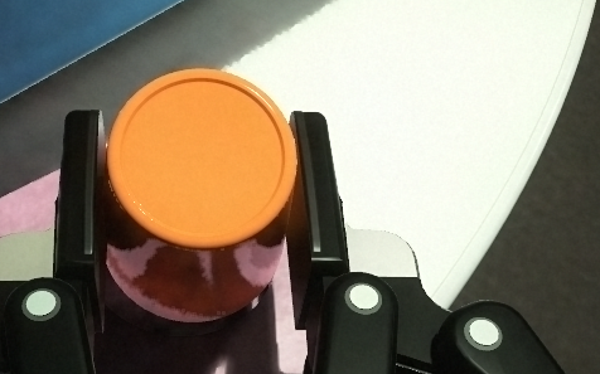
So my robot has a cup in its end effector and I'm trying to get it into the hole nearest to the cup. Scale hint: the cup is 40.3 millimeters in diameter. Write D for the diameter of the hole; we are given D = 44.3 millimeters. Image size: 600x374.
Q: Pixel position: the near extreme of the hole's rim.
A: (171, 335)

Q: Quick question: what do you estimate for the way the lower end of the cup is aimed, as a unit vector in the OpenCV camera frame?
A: [-0.07, 0.22, 0.97]

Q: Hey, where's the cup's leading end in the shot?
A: (192, 231)

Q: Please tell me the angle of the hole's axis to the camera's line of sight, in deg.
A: 28 degrees

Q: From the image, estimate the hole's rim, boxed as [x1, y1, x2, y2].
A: [82, 165, 276, 335]

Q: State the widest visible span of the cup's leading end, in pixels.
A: 183 px

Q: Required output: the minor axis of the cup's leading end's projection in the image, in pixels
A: 177 px

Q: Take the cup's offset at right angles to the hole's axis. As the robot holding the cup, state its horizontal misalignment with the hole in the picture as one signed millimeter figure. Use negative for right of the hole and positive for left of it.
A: -2.3 mm

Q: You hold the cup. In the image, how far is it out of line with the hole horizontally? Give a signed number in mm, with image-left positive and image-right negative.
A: -2.3 mm

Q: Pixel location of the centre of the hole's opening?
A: (181, 245)

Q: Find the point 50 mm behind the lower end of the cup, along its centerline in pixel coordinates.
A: (201, 161)

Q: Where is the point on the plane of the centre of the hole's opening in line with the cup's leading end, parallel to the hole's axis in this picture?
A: (191, 247)

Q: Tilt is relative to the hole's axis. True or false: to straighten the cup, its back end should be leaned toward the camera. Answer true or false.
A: false

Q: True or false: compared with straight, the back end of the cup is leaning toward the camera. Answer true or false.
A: true
